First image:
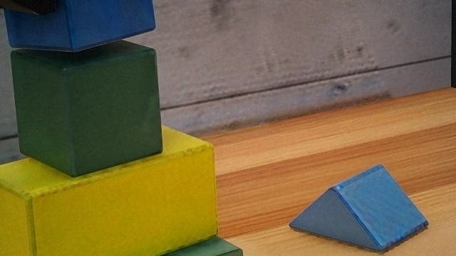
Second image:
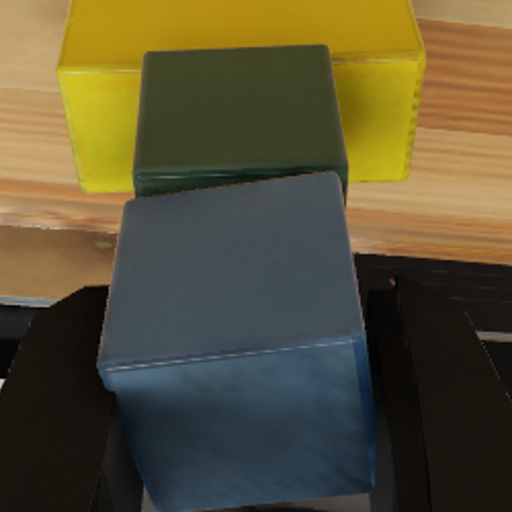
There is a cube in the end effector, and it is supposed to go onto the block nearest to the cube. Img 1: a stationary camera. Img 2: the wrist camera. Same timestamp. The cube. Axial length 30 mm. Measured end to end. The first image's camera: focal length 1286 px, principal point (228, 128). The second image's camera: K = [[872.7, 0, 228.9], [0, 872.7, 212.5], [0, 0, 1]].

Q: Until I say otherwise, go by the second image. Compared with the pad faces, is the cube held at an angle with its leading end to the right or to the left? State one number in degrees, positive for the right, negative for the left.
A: 0

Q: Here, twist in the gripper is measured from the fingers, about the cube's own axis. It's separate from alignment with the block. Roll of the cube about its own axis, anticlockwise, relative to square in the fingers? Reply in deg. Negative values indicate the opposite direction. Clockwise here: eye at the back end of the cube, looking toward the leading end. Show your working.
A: Across its leading end, its midline runs from (146, 275) to (348, 249)
Square in the fingers, that would run from (143, 265) to (349, 259)
So it's rolled about 7° anticlockwise
So: 7

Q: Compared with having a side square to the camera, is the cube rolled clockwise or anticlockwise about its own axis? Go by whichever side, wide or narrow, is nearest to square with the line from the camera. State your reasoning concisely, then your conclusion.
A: Across its leading end, its midline runs from (146, 275) to (348, 249)
Square to the camera, that would run from (143, 263) to (349, 261)
So it's rolled about 9° anticlockwise
So: Anticlockwise

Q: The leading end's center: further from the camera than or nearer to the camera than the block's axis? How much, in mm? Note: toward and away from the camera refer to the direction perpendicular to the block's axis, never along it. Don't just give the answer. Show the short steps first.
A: The second image: leading end at (246, 262), block at (243, 246)
The first image: leading end at (83, 39), block at (82, 49)
Let g be the gap along the axis, d the offset away from the second image's camera, and s the offset to the right in the second image
s ≈ 0.3 mm
In the second image it looks 2.2 mm out along the axis: 0.72 g + 0.69 d = 2.2
In the first image it looks 2.5 mm out along the axis: 0.97 g - 0.21 d + 0.12 s = 2.5
Solving: g = 2.6 mm, d = 0.4 mm
So: Further, 0.4 mm

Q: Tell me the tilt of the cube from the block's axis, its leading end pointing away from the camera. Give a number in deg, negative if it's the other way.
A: 6

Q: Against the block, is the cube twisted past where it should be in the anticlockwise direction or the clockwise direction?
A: anticlockwise

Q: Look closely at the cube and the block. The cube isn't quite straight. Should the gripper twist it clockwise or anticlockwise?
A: clockwise

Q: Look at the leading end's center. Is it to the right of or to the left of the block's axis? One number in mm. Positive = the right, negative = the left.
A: 0.3

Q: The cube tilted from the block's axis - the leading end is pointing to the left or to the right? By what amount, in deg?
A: Right, 1°
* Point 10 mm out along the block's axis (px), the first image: (79, 12)
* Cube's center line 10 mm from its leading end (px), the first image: (77, 2)
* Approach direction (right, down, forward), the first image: [0.05, 0.95, 0.30]
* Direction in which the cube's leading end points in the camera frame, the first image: [0.12, 0.96, 0.23]
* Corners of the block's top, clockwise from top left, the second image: (129, 174), (352, 165), (341, 308), (151, 316)
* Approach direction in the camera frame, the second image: [-0.02, -0.70, 0.72]
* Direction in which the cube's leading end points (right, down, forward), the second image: [0.01, -0.62, 0.78]
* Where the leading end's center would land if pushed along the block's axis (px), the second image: (245, 248)
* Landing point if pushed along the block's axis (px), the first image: (84, 49)
